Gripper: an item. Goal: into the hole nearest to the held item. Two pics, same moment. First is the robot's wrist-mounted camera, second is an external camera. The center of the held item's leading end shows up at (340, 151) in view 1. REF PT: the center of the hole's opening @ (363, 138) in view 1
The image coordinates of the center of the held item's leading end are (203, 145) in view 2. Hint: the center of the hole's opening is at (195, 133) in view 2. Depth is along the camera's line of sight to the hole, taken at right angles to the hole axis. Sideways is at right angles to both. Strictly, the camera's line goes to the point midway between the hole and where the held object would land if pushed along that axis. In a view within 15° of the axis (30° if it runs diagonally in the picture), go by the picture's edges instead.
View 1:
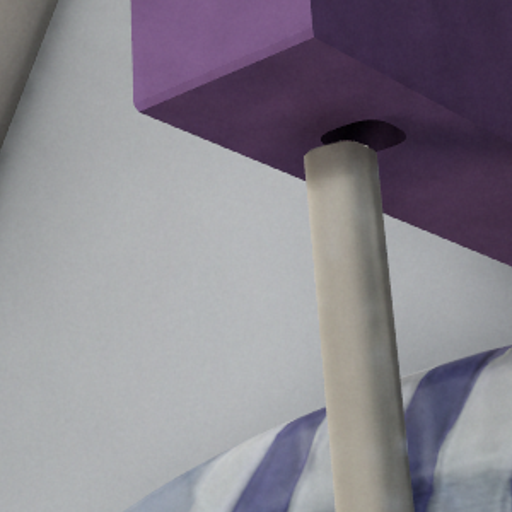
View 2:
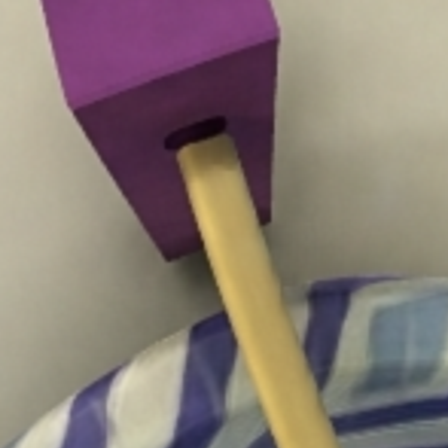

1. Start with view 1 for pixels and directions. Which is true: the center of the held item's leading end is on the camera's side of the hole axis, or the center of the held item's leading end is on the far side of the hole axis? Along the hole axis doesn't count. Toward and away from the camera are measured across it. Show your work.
View 1: leading end at (340, 151), hole at (363, 138)
View 2: leading end at (203, 145), hole at (195, 133)
Let g be the gap along the axis, d the offset away from view 1's camera, and s the offset to the right in view 1
s ≈ -1.9 mm
In view 1 it looks 0.9 mm out along the axis: 0.92 g + 0.4 d = 0.9
In view 2 it looks 0.4 mm across the axis (right is positive): -0.59 d + 0.81 s = 0.4
Solving: g = 2.4 mm, d = -3.3 mm
Answer: Camera's side
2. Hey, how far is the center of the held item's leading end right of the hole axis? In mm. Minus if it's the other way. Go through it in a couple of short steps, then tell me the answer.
Leading end at (340, 151), hole at (363, 138)
Gap along the axis ≈ 2.4 mm
Pushed straight in, it lands at (337, 123)
Its miss has a component of 24.8 px left
Scale that way ≈ 12.73 px/mm
Offset = 24.8 / 12.73 = 1.9 mm
Answer: -1.9
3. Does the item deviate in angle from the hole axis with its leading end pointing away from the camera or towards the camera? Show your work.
If it were straight, the item would be seen about 67° from end-on
It's seen about 71° from end-on
Its rear end leans 71 - 67 = 4° away from the camera, so its leading end points towards the camera
Answer: Towards
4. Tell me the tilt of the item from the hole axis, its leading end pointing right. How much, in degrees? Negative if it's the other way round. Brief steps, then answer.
Leading end at (340, 151)
20 mm back along its center line: (365, 409)
If it were straight, that would be at (360, 406)
The difference has a component of 3.8 px right
At about 13.79 px/mm, that's 3.8 / 13.79 = 0.3 mm
Its rear end leans asin(0.3 / 20) = 1° that way, so its leading end points left
Answer: -1
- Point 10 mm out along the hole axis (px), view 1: (374, 256)
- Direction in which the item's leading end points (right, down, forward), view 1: [-0.10, -0.95, 0.30]
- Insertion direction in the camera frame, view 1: [-0.08, -0.93, 0.36]
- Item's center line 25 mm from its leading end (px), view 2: (298, 421)
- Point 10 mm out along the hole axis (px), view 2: (230, 235)
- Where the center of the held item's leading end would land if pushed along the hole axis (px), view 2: (195, 120)
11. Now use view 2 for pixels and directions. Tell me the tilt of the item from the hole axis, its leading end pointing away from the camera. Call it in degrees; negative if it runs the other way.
-4
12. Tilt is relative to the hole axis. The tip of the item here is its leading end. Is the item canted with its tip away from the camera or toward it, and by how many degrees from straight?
Tip toward the camera, 4°
